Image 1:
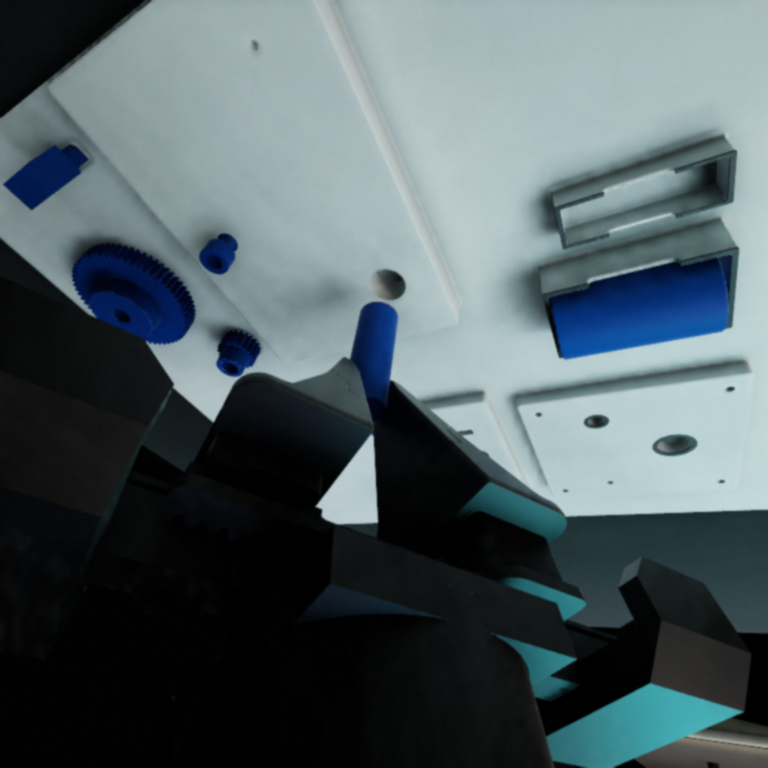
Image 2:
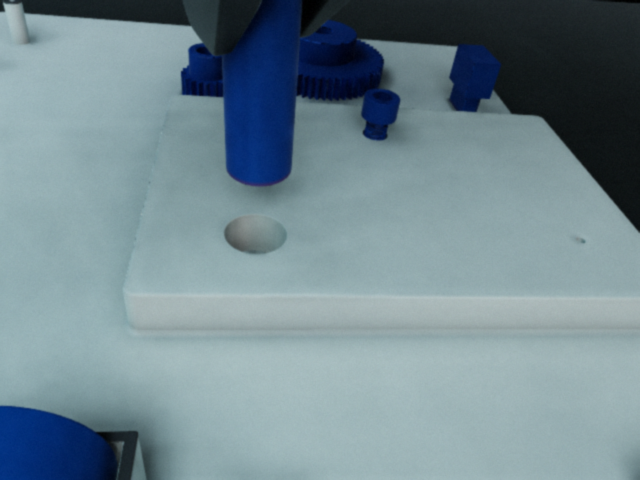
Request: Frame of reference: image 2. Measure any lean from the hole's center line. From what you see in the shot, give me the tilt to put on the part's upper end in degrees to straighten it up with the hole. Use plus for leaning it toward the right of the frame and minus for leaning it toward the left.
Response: 2°
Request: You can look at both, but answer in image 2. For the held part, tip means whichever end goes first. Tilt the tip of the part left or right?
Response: Left
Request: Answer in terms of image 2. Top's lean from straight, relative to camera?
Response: 3° toward the camera.
